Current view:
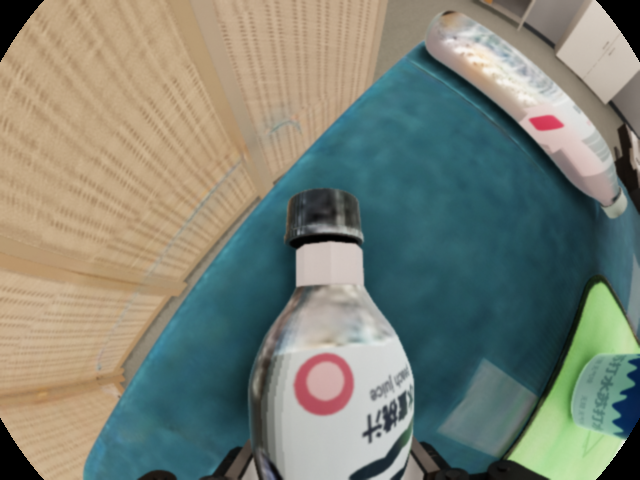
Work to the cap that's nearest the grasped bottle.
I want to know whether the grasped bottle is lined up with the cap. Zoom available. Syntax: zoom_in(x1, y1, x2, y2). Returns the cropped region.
zoom_in(150, 200, 410, 460)
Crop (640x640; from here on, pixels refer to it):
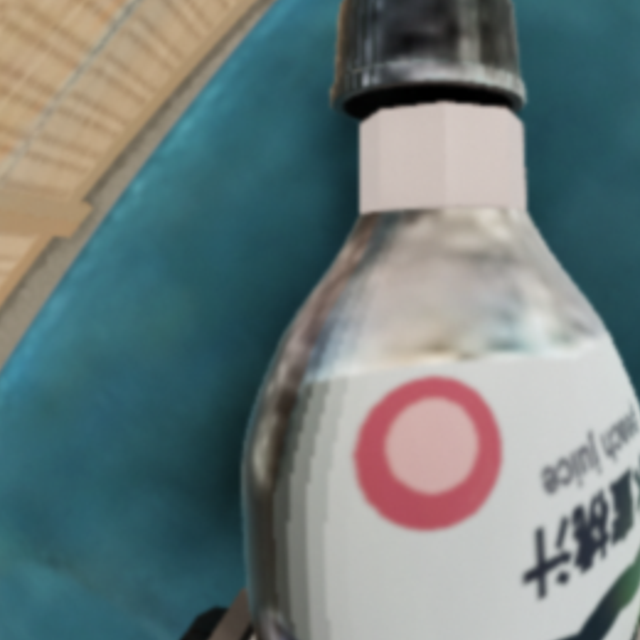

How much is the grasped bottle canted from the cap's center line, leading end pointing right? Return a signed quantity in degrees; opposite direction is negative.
0

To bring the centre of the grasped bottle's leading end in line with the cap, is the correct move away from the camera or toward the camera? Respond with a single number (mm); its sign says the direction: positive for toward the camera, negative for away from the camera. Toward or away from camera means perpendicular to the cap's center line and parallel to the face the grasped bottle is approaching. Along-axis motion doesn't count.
0.8

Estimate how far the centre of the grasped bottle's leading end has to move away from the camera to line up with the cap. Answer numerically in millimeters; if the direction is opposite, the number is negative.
-0.8

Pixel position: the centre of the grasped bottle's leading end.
(441, 123)

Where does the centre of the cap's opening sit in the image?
(427, 108)

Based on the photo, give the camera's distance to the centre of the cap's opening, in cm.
10.7 cm

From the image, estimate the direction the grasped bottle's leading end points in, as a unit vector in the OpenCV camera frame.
[-0.01, -0.96, 0.27]

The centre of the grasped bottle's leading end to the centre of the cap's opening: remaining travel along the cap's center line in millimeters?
2.5 mm

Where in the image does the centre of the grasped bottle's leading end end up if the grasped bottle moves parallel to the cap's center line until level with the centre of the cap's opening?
(441, 109)

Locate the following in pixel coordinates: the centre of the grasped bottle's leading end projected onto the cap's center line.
(428, 122)
